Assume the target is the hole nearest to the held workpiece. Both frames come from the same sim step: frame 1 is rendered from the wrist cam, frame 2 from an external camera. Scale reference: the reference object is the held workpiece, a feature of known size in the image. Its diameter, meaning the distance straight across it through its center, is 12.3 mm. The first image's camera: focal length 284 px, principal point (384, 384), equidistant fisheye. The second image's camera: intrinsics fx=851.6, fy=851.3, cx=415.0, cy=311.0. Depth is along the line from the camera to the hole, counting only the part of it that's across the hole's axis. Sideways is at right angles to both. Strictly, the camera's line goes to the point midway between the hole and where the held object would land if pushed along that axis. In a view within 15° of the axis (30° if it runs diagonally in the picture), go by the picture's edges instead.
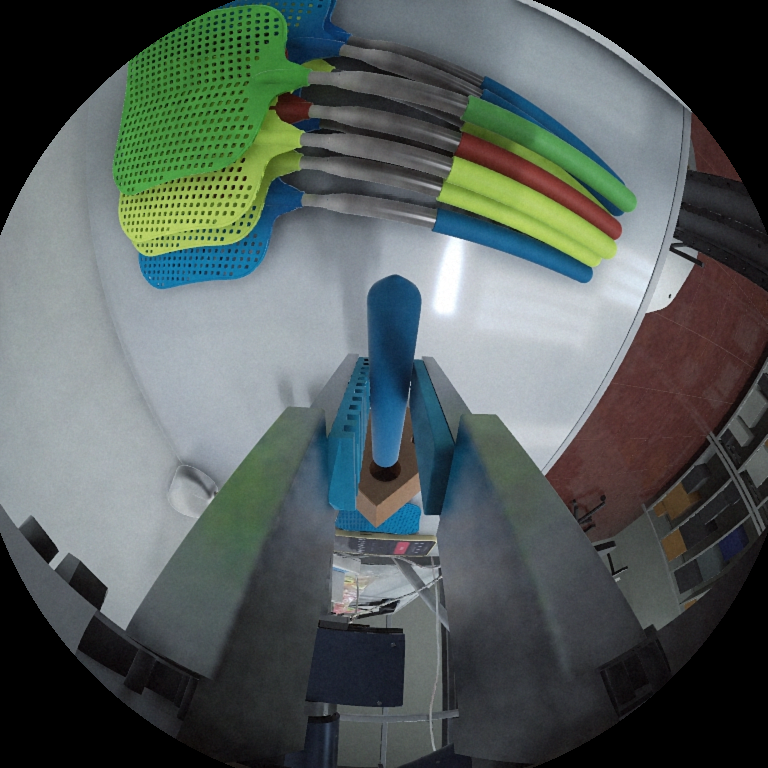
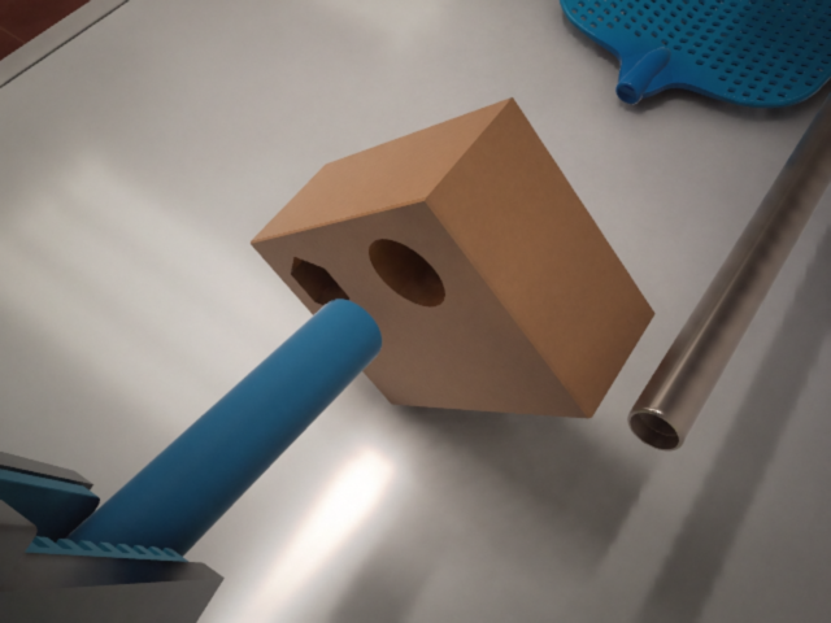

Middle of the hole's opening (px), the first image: (385, 468)
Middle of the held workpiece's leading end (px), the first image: (385, 455)
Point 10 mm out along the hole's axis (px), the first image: (385, 457)
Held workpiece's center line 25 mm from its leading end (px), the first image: (386, 432)
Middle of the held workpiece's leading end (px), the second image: (353, 328)
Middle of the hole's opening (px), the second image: (406, 273)
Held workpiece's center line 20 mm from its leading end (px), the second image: (279, 399)
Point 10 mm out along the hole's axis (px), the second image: (374, 312)
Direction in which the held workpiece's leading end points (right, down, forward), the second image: [0.52, -0.54, 0.66]
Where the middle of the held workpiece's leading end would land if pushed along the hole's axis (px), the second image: (408, 261)
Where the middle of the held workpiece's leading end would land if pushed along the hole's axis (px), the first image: (384, 474)
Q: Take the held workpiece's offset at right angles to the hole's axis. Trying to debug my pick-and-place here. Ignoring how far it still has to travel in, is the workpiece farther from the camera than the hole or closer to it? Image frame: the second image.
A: Closer
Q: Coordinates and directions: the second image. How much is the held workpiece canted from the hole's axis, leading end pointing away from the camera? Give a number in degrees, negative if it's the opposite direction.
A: +14
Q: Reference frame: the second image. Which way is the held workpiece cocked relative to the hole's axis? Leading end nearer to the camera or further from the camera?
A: Further
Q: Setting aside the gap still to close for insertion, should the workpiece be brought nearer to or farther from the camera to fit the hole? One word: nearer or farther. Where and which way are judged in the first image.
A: farther
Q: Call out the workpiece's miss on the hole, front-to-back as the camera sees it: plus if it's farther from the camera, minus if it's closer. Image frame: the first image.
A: -4.1 mm
